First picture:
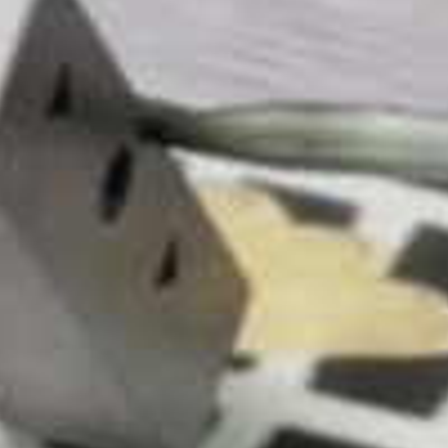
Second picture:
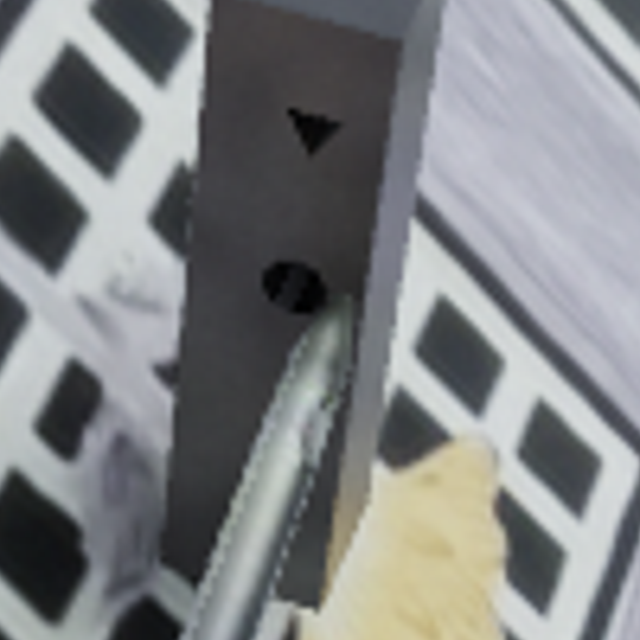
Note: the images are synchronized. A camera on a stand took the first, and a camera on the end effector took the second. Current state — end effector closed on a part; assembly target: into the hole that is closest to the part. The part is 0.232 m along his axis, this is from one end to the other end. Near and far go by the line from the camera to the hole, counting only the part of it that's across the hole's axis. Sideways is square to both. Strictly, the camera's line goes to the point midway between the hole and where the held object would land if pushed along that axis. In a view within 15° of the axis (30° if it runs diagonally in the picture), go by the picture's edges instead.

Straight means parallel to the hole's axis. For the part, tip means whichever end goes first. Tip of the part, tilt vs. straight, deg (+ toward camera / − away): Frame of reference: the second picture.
-15°
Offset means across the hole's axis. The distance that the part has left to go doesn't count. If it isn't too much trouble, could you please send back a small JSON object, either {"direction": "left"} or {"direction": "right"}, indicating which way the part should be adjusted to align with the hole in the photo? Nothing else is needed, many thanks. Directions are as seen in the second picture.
{"direction": "left"}
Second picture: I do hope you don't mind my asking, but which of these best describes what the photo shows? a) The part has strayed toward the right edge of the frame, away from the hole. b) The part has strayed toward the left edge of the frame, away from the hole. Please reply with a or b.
a
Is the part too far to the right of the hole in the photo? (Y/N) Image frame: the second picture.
Y
